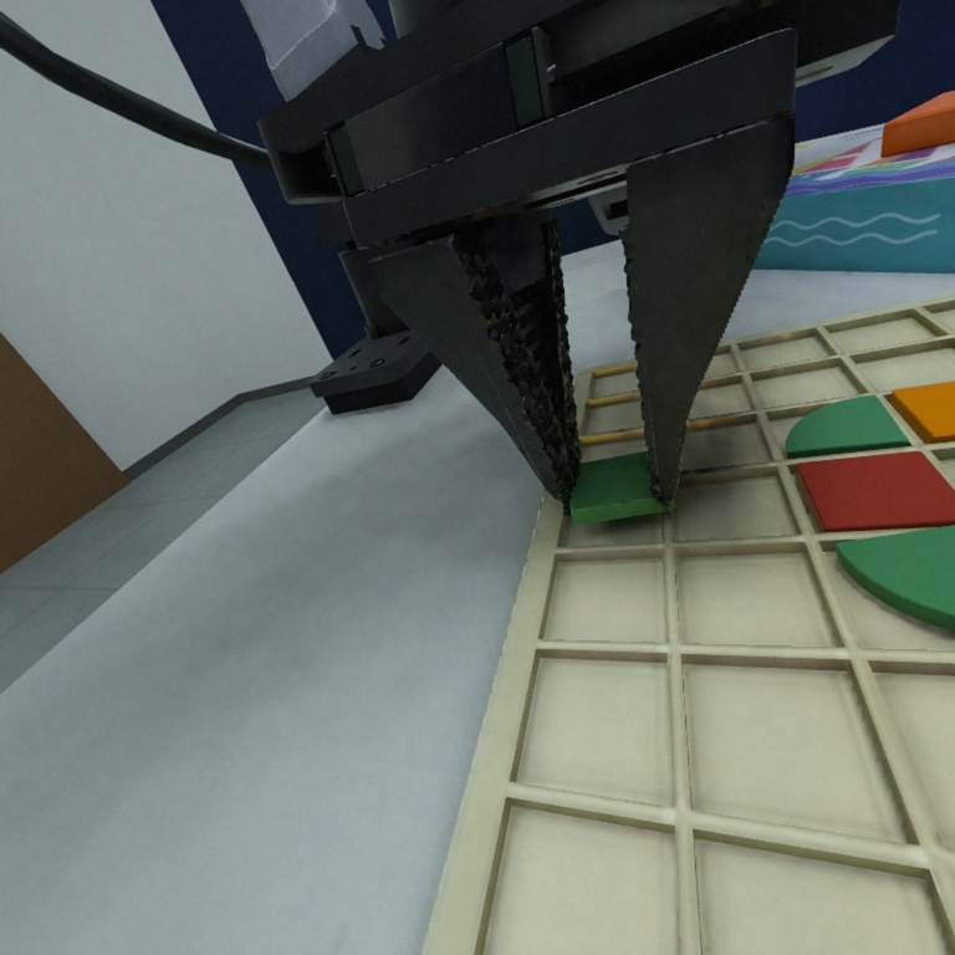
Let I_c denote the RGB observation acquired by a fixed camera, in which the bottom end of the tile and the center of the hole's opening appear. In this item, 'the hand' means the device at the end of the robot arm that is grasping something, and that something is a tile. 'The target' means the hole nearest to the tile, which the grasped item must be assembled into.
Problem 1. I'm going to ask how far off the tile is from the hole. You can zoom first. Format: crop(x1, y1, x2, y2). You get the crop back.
crop(510, 410, 760, 660)
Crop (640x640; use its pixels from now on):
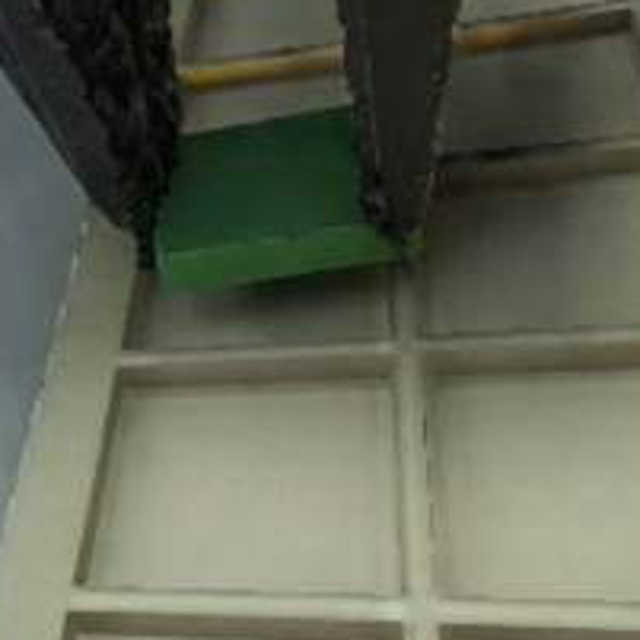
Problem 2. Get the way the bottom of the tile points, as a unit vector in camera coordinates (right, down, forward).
[0.26, 0.85, 0.45]
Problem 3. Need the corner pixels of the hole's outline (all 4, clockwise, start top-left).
[149, 196], [384, 172], [393, 338], [118, 351]
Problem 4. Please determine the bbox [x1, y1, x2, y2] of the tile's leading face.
[147, 136, 423, 296]
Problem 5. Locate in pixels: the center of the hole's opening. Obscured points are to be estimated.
[256, 258]
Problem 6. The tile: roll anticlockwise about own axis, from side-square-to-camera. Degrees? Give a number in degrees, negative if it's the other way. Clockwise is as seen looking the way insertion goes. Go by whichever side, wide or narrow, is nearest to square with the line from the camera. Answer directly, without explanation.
5
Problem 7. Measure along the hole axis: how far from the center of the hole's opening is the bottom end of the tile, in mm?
3.6 mm
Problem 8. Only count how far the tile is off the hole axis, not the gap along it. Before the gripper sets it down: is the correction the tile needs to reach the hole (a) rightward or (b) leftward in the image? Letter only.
b
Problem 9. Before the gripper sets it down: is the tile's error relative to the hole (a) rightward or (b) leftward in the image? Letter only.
a
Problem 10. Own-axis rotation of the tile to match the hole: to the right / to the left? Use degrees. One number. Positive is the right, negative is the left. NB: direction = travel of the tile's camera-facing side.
-12
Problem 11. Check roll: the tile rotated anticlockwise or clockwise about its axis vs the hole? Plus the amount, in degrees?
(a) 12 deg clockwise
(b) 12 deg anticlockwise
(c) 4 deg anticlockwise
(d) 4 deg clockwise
b
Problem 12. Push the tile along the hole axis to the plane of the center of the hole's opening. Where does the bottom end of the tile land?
[276, 236]
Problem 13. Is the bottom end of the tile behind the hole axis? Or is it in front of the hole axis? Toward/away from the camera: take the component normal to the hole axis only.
Behind
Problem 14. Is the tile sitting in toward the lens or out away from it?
out
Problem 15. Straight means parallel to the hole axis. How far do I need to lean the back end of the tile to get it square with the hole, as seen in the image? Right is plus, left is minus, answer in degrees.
-3°
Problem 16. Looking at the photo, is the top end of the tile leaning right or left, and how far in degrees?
Right, 3°
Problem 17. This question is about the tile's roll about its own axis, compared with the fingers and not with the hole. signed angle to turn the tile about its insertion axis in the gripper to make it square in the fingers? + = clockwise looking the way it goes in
+18°
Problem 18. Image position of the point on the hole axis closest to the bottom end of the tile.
[251, 233]
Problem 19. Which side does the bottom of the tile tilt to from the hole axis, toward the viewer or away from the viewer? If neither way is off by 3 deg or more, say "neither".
Toward
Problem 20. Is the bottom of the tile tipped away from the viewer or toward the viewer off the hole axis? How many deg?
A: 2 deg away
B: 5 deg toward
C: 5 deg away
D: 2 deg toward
B
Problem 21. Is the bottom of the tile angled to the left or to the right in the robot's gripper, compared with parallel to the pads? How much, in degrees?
0 deg
